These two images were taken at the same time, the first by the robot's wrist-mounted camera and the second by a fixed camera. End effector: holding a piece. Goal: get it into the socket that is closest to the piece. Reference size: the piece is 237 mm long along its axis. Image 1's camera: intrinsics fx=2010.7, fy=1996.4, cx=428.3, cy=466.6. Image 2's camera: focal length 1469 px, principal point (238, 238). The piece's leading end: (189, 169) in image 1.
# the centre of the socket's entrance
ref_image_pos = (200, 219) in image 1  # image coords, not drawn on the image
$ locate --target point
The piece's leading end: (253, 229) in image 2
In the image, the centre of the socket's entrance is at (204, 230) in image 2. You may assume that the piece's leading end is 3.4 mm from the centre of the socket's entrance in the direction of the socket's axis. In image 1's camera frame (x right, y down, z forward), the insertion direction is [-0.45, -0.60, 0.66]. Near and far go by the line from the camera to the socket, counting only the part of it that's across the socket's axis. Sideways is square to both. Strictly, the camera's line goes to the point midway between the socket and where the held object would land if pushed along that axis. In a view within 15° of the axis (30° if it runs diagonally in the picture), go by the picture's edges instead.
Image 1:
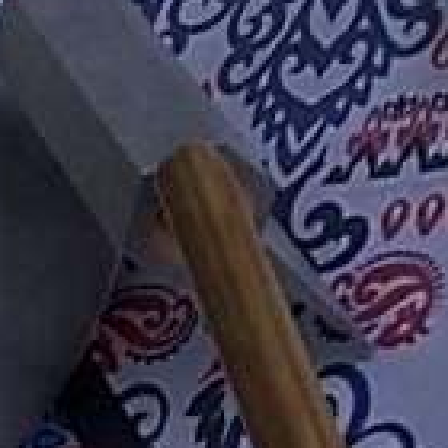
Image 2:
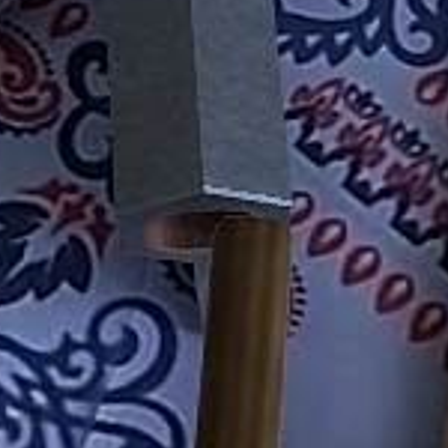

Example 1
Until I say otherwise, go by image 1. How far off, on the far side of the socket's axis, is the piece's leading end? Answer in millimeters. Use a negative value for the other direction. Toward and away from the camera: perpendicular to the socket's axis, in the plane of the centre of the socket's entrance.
-8.9
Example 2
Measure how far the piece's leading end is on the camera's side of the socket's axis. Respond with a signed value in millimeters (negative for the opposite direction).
8.9
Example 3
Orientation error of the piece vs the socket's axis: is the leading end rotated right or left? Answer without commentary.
right
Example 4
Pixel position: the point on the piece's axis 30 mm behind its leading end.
(261, 350)
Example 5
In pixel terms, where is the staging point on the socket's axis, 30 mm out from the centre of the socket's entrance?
(315, 377)
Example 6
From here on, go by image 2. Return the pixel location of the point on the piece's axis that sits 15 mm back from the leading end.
(241, 387)
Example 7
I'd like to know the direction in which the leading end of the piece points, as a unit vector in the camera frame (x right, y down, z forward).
[0.07, -0.90, 0.43]
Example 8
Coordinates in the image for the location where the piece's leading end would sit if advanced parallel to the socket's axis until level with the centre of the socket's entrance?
(250, 194)
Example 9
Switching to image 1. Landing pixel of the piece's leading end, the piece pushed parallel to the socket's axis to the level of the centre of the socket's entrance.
(177, 152)
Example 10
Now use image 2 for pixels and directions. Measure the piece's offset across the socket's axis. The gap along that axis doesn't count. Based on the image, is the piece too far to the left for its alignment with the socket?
No
